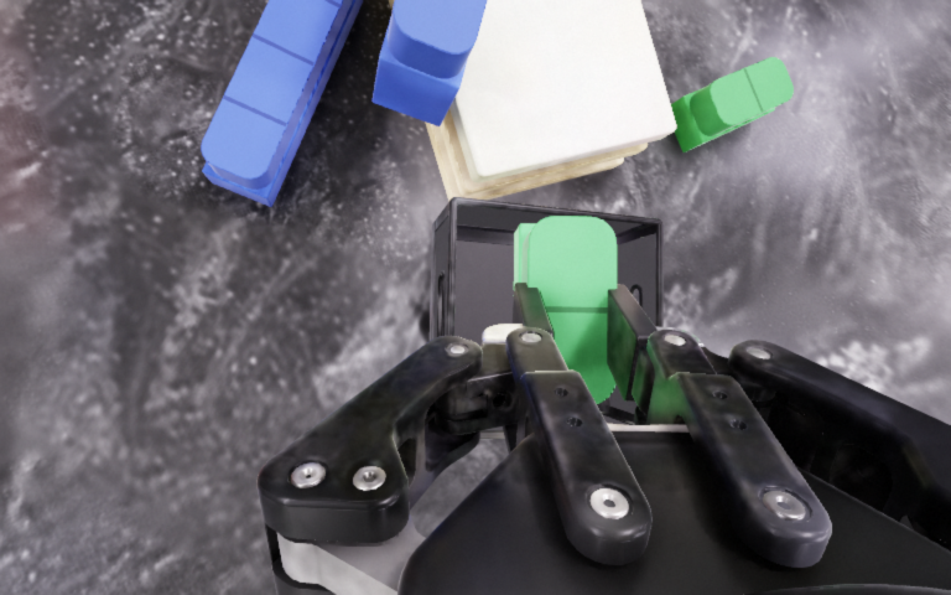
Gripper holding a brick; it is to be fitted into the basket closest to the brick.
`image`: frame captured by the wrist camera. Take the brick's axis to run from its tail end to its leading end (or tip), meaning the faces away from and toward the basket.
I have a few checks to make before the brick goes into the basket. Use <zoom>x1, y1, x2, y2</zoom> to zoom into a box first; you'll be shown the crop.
<zoom>200, 65, 730, 595</zoom>
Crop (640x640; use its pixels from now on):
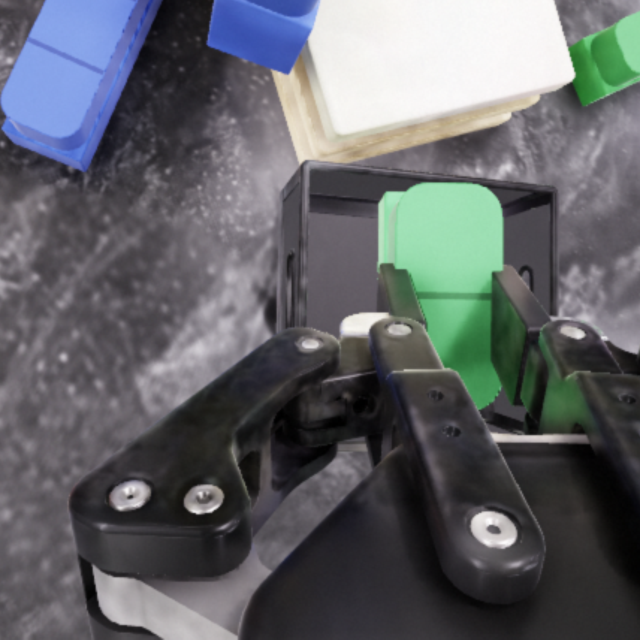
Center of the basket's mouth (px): x=437, y=310
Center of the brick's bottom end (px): x=425, y=298
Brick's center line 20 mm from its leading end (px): x=437, y=297
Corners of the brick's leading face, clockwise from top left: x=378, y=202, x=472, y=204, x=472, y=396, x=376, y=395
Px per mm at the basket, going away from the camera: 2.4
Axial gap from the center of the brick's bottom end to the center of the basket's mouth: 36.9 mm
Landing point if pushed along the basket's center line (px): x=385, y=301
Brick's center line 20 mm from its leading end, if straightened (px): x=453, y=296
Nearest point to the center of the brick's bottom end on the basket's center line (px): x=484, y=309
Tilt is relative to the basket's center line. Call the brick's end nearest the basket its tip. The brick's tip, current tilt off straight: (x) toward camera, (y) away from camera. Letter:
y
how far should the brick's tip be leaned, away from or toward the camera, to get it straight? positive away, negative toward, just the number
-14°
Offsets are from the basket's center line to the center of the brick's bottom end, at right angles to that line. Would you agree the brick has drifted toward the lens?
Yes
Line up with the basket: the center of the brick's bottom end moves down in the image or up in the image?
Down
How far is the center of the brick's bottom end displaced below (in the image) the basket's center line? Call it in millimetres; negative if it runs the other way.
-4.3
